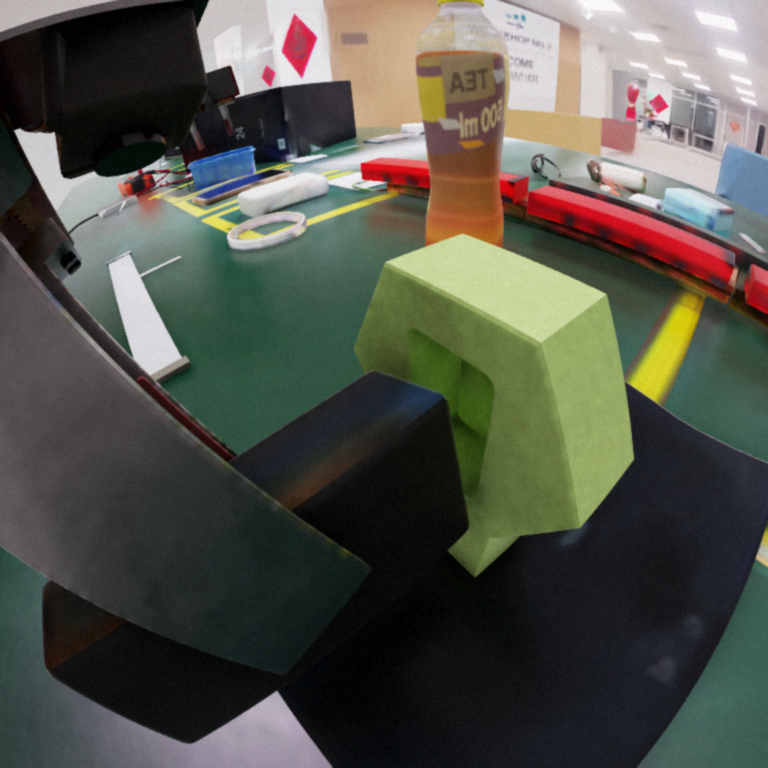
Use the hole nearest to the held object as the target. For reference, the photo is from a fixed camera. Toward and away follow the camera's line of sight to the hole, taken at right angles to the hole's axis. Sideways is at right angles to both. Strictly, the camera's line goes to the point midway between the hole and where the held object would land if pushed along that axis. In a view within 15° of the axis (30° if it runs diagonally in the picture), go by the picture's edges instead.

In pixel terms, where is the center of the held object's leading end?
(427, 451)
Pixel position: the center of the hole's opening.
(445, 422)
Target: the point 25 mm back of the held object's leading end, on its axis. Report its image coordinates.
(346, 516)
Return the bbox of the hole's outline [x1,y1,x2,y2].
[407, 323, 496, 503]
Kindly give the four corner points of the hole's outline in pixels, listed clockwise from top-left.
(407, 323), (496, 380), (474, 503), (413, 448)
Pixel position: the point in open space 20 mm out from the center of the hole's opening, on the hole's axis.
(378, 467)
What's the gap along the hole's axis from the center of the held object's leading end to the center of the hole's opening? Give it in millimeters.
7 mm
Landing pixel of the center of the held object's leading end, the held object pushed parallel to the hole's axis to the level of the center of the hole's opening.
(449, 436)
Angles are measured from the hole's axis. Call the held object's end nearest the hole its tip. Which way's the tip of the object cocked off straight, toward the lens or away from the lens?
Away
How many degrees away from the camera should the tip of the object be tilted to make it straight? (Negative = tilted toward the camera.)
-3°
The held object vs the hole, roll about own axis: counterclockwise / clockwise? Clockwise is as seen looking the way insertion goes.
counterclockwise
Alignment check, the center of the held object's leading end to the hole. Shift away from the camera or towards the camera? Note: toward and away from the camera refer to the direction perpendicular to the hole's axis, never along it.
towards
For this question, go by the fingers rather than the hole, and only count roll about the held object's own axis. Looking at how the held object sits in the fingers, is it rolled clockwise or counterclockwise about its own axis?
clockwise
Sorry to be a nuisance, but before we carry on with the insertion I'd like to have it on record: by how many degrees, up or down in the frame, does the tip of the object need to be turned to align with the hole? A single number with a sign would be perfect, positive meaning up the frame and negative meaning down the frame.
-4°
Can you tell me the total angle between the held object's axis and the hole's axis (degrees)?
5
